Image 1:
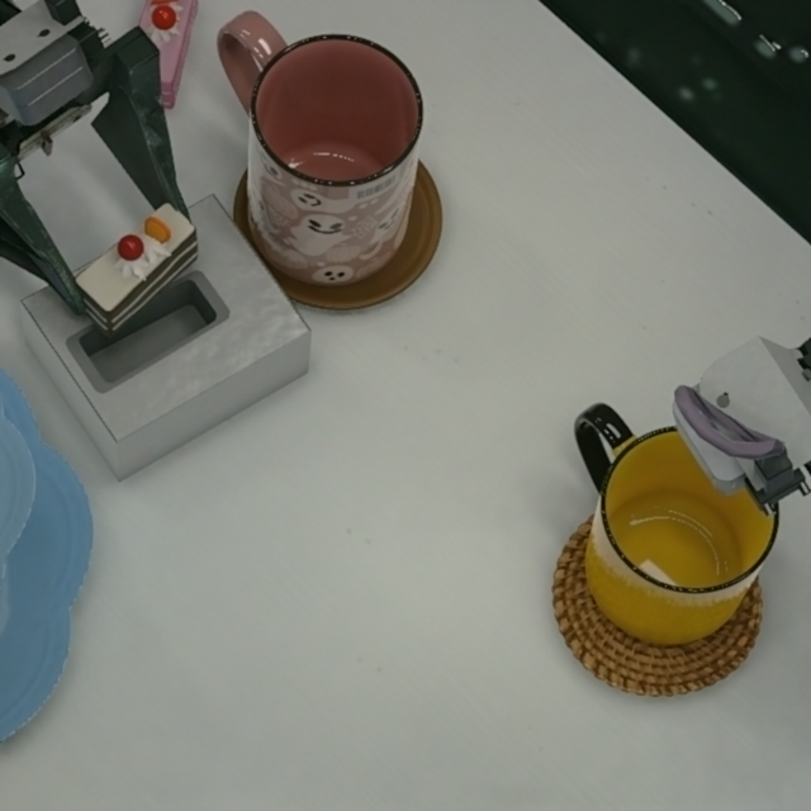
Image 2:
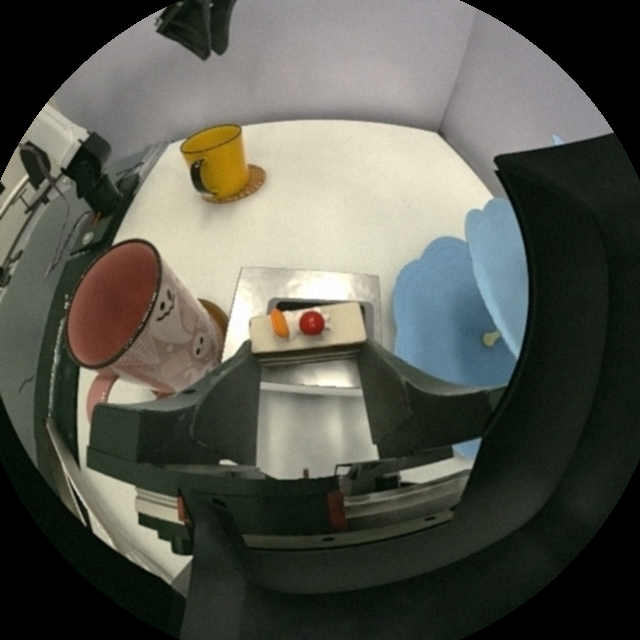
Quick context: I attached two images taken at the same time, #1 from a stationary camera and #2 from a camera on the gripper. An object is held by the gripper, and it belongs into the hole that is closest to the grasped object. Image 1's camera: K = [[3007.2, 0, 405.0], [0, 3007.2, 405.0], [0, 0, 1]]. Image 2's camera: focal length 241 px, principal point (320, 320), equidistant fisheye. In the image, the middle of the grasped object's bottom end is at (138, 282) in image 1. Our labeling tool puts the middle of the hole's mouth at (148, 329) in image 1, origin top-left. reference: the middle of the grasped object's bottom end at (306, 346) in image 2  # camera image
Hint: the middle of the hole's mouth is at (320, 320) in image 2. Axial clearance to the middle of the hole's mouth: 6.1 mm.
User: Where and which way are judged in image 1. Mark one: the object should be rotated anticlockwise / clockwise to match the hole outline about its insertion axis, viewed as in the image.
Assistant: clockwise

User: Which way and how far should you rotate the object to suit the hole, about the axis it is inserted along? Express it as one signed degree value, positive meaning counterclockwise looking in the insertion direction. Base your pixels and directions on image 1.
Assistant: -12°

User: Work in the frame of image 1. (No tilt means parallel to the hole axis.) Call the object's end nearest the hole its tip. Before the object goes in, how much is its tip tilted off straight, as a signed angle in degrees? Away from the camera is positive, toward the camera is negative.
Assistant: +2°

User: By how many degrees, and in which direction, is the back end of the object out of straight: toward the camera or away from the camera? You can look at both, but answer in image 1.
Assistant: 2°, toward the camera

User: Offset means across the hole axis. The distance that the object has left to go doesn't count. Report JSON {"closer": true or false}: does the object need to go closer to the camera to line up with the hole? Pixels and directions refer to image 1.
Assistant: {"closer": true}

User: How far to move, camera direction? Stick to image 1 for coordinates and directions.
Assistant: 23.8 mm toward the camera.
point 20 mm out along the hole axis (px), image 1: (148, 312)
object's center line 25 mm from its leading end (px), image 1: (137, 262)
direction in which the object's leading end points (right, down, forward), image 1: [-0.06, 0.37, 0.93]
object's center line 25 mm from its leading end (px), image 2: (306, 333)
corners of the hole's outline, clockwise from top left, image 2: (277, 298), (365, 305), (365, 342), (271, 336)
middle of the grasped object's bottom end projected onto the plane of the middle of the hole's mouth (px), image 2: (306, 349)
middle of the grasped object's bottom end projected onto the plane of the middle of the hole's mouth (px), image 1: (138, 287)

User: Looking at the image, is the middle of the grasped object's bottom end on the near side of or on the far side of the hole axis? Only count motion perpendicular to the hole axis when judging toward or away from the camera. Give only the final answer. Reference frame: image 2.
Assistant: near side

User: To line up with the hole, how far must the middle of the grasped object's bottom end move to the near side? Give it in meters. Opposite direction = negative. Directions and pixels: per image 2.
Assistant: -0.0225
